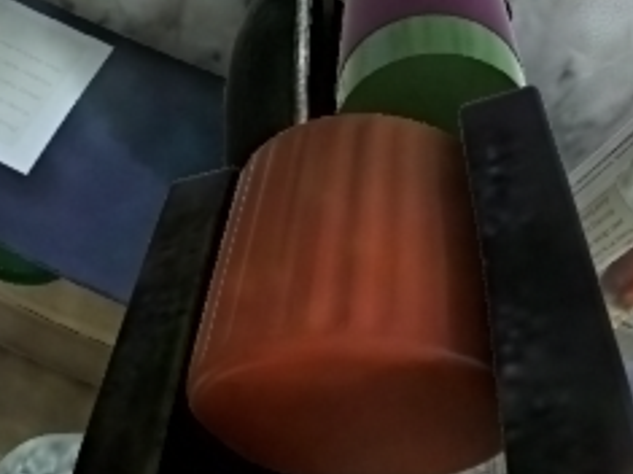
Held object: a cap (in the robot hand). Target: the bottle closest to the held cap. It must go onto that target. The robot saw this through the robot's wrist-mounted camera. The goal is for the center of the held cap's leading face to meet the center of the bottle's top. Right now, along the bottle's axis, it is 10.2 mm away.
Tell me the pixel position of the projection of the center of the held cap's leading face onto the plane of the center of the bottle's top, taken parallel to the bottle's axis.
x=371, y=144
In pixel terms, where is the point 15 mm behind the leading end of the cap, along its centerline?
x=361, y=355
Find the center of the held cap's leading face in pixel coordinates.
x=368, y=214
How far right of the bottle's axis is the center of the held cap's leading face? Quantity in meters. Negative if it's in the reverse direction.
-0.006
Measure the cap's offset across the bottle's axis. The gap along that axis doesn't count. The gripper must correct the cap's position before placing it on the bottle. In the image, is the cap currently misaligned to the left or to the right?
To the left
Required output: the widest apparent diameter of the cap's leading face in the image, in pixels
265
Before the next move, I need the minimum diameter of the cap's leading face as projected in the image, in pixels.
181
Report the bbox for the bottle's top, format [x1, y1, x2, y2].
[334, 53, 535, 209]
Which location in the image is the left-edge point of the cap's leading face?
x=238, y=211
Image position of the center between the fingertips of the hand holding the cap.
x=381, y=212
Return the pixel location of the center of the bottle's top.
x=435, y=138
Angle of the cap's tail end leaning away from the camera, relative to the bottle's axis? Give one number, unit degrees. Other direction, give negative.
+1
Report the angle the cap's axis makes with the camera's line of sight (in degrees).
47
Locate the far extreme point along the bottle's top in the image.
x=434, y=210
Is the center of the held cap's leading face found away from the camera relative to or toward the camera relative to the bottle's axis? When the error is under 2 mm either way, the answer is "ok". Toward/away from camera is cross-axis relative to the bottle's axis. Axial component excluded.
ok
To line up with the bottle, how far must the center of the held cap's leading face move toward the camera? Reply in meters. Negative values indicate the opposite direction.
+0.001
